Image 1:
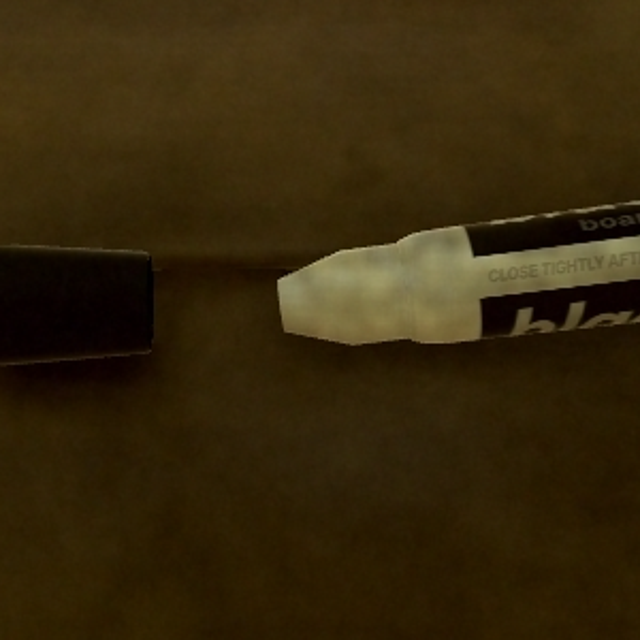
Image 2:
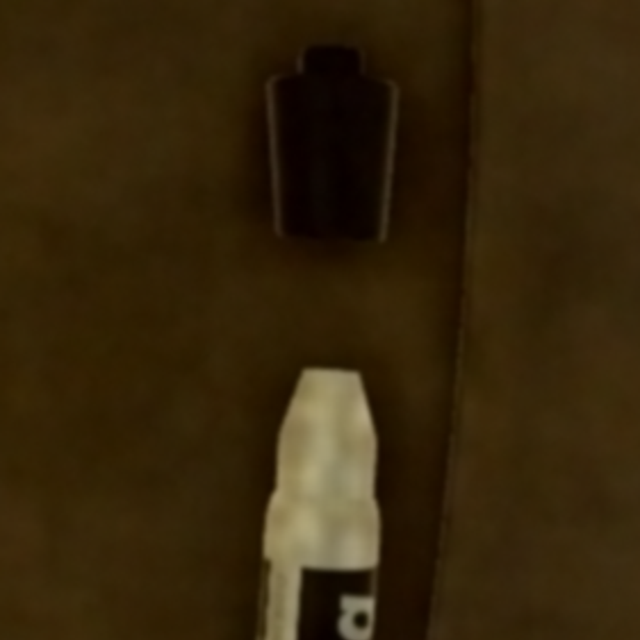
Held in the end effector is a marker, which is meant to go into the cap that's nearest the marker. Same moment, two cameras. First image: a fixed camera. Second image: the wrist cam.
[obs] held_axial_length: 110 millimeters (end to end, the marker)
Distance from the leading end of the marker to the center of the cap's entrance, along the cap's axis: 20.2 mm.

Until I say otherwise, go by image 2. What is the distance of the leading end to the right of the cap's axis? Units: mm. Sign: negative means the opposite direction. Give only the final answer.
0.7
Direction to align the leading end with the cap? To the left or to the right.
Left
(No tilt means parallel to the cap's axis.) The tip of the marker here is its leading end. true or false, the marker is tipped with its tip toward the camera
false
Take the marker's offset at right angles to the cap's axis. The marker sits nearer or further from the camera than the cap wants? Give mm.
Further, 1.9 mm.
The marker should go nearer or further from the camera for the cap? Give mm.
Nearer, 1.9 mm.
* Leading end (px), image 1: [281, 305]
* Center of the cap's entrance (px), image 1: [148, 302]
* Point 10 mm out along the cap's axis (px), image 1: [214, 301]
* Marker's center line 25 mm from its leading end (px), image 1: [445, 285]
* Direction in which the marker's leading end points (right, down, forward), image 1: [-0.99, 0.13, 0.10]
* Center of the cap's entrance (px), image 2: [330, 236]
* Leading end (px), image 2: [331, 371]
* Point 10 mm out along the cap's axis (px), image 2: [328, 303]
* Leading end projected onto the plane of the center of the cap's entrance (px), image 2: [335, 236]
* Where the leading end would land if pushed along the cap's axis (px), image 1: [149, 307]
